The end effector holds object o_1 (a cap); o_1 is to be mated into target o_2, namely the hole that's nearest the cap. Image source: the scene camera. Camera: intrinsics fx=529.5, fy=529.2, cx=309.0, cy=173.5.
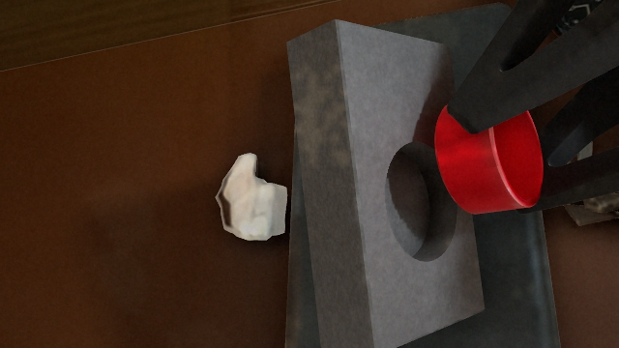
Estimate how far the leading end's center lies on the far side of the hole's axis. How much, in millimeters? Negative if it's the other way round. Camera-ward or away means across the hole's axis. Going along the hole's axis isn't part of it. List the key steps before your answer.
Leading end at (462, 158), hole at (423, 200)
Gap along the axis ≈ 6.3 mm
Pushed straight in, it lands at (443, 161)
Its miss has a component of 24.8 px further from the camera
Scale that way ≈ 2.11 px/mm
Offset = 24.8 / 2.11 = 11.8 mm
Answer: 11.8

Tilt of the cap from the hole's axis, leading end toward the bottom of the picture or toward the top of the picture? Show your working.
Leading end at (462, 158)
10 mm back along its center line: (498, 150)
If it were straight, that would be at (497, 152)
The difference has a component of 2.3 px toward the top of the picture
At about 3.89 px/mm, that's 2.3 / 3.89 = 0.6 mm
Its tail end leans asin(0.6 / 10) = 3° that way, so its leading end points toward the bottom of the picture
Answer: down

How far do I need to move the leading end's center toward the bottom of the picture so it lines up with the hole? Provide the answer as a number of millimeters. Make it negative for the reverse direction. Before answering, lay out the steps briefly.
Leading end at (462, 158), hole at (423, 200)
Gap along the axis ≈ 6.3 mm
Pushed straight in, it lands at (443, 161)
Its miss has a component of 36.0 px toward the top of the picture
Scale that way ≈ 3.69 px/mm
Offset = 36.0 / 3.69 = 9.8 mm
Answer: 9.8

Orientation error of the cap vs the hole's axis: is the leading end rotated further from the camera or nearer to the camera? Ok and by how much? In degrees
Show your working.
If it were straight, the cap would be seen about 59° from end-on
It's seen about 64° from end-on
Its tail end leans 64 - 59 = 5° further from the camera, so its leading end points nearer to the camera
Answer: 5° nearer
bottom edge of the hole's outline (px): (432, 260)
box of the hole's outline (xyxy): [385, 141, 457, 261]
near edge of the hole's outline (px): (385, 207)
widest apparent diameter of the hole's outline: 120 px
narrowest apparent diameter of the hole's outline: 71 px
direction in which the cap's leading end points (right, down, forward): [-0.72, 0.19, 0.67]
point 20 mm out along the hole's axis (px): (494, 193)
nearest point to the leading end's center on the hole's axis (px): (444, 198)
